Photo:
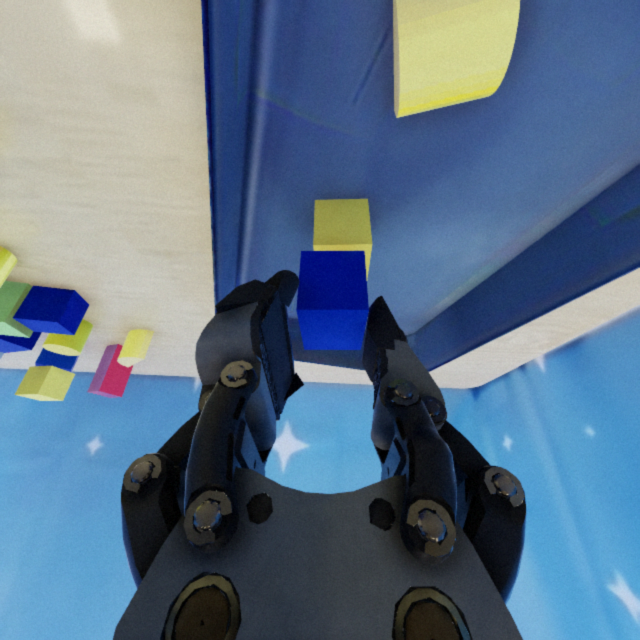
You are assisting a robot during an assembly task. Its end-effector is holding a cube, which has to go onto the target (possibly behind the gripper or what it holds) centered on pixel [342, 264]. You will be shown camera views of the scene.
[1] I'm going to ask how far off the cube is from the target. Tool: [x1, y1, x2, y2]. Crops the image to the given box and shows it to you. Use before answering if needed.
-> [230, 190, 410, 370]
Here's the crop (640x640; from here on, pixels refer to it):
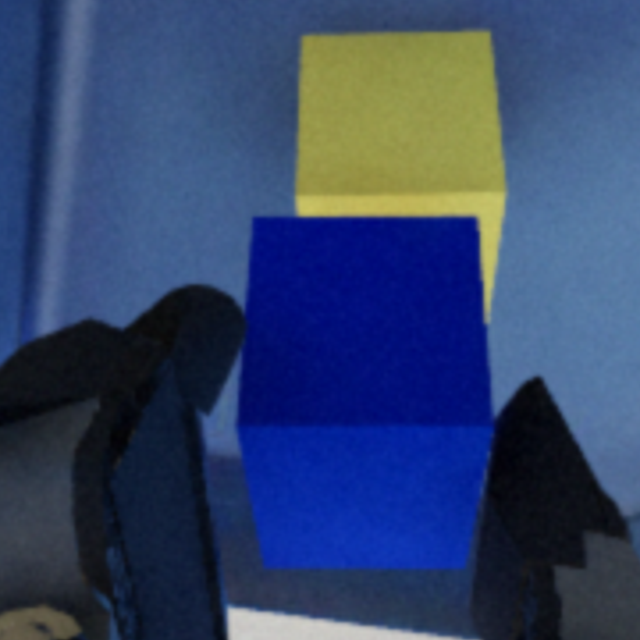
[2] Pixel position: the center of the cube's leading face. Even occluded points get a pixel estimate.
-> (364, 310)
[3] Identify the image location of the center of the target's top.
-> (399, 266)
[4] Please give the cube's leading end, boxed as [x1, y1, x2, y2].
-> [252, 215, 478, 386]
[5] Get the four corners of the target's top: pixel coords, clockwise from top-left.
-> (295, 196), (508, 192), (487, 325), (308, 327)
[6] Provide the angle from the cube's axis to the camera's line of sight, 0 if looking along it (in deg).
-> 50.7
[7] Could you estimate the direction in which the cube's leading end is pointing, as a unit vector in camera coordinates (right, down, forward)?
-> [0.03, -0.86, 0.51]
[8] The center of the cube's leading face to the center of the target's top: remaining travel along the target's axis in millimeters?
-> 10 mm
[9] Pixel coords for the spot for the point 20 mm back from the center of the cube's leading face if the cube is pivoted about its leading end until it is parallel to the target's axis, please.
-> (364, 438)
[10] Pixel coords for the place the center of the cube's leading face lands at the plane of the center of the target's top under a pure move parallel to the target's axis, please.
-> (365, 251)
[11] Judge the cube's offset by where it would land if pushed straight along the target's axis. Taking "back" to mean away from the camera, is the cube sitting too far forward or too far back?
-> too far forward
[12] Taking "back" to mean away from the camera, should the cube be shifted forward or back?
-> back
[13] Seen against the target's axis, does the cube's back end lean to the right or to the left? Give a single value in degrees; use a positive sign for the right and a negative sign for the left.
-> 0.2
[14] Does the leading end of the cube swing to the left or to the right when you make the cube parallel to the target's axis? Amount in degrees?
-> 0.2 degrees right
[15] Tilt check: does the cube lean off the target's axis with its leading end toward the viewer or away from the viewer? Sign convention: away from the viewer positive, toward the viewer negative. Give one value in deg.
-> 1.6
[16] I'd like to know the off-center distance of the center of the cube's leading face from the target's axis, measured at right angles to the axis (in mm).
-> 6
